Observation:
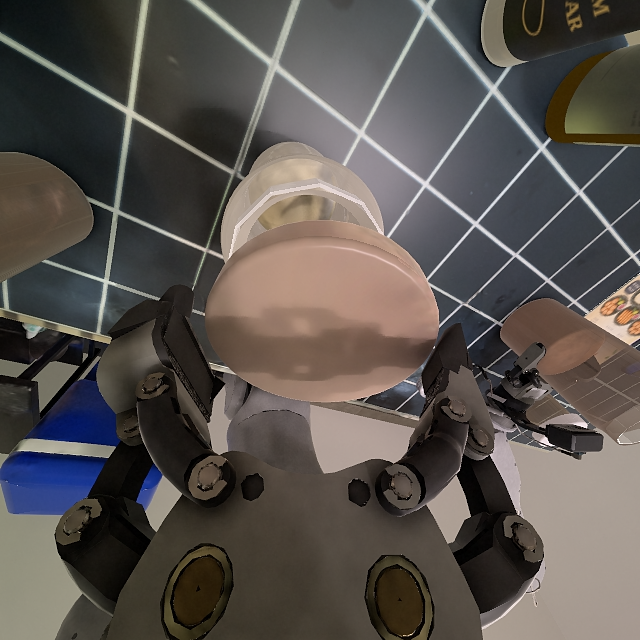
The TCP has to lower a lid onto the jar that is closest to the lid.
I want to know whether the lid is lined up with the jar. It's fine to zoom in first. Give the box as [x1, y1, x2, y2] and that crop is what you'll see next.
[130, 120, 460, 450]
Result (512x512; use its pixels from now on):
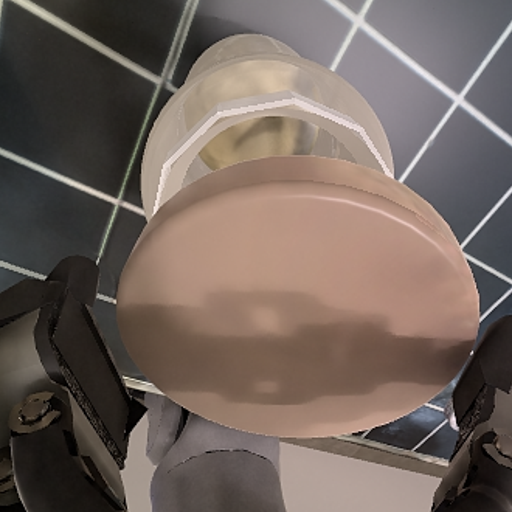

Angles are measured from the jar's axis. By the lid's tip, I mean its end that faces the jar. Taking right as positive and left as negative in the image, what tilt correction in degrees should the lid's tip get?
-10°

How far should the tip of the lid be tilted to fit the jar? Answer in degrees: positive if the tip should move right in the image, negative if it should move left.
-10°

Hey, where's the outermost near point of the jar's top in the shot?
(249, 102)

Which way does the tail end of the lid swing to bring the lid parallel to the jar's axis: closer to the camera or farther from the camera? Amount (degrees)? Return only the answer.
5 degrees closer

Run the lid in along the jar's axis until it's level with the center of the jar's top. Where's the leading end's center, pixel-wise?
(293, 294)

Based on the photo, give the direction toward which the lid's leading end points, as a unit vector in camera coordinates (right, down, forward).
[0.03, -0.69, 0.73]

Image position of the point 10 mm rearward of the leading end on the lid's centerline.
(296, 333)

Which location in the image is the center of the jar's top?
(279, 236)

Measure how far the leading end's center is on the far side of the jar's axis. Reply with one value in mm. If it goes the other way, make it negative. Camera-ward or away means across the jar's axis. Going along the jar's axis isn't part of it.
23

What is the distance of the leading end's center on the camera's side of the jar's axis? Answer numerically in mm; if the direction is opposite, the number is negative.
-23

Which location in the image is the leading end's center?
(297, 311)

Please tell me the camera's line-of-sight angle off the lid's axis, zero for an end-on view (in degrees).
44

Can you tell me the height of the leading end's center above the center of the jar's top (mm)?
10

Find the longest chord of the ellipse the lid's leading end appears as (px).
329

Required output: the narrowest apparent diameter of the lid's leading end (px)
247

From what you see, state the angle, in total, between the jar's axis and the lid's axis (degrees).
11
